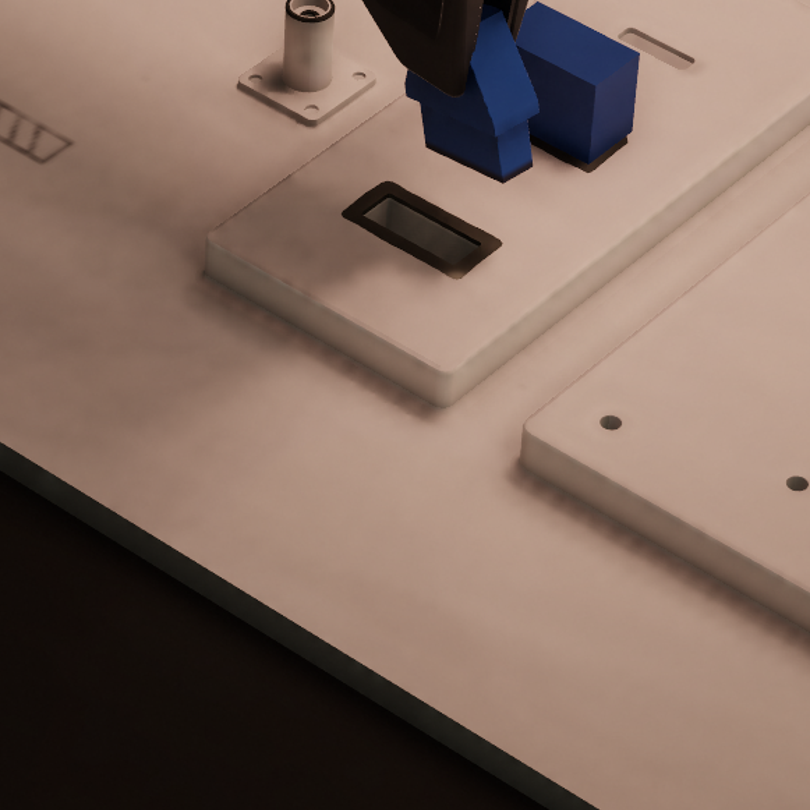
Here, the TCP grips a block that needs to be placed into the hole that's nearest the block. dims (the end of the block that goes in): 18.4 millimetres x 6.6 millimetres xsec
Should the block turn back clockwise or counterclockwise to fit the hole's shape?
counterclockwise
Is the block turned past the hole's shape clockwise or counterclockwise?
clockwise
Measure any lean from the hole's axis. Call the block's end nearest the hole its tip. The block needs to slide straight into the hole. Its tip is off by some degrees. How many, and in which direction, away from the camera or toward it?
7 degrees, toward the camera.
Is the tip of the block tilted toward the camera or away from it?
toward
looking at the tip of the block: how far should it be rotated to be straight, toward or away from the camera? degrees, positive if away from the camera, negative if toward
+7°
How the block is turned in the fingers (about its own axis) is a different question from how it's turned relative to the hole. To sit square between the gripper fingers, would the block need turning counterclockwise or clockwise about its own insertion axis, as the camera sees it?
Counterclockwise
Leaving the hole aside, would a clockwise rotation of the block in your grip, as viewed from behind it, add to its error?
Yes
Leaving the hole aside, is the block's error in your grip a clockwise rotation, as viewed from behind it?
Yes
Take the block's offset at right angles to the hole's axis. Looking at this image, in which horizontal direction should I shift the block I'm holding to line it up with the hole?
To the left.
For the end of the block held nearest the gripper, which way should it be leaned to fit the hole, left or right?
right
